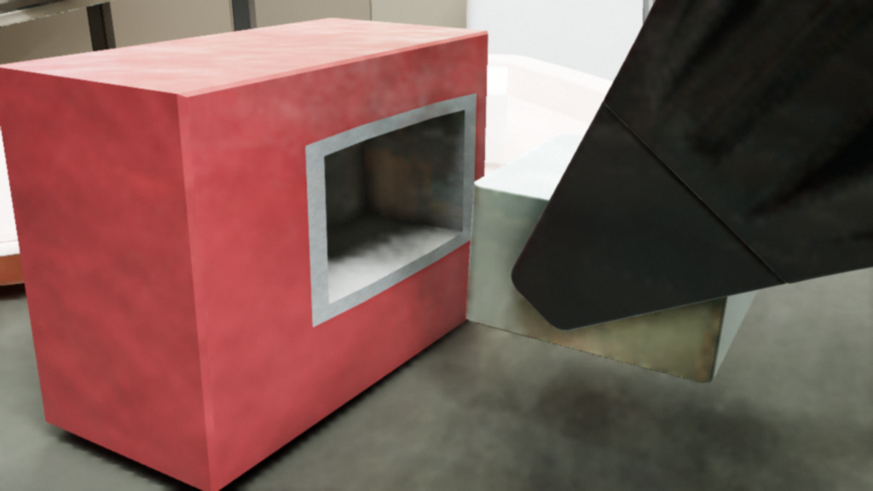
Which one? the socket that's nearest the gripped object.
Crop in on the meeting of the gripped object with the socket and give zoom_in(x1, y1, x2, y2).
zoom_in(220, 0, 690, 470)
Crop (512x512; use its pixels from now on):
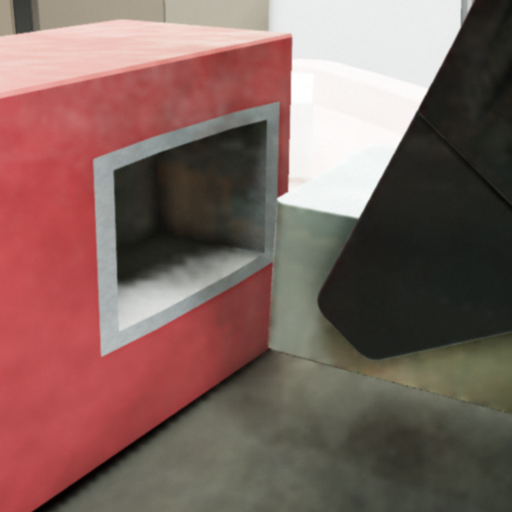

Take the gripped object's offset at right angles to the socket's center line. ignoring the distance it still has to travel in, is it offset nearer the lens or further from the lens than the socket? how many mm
further from the lens, 8.4 mm

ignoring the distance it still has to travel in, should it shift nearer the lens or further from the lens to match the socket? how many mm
nearer the lens, 8.4 mm

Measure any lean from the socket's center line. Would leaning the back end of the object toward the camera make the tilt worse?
No

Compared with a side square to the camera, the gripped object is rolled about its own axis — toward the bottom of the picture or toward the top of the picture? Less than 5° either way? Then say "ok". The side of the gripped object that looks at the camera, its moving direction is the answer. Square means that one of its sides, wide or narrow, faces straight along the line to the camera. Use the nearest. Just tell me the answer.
down

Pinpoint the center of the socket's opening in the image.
(198, 217)

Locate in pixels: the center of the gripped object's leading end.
(322, 237)

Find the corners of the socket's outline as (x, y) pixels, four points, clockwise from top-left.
(113, 167), (267, 117), (264, 255), (119, 334)

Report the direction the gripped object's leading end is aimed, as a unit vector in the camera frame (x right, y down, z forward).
[-0.89, -0.20, 0.41]

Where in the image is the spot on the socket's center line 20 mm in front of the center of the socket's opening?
(316, 240)

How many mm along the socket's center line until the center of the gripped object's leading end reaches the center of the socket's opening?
16.8 mm

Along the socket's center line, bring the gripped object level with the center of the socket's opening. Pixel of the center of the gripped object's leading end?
(227, 219)

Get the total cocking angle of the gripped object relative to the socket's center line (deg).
5.3°
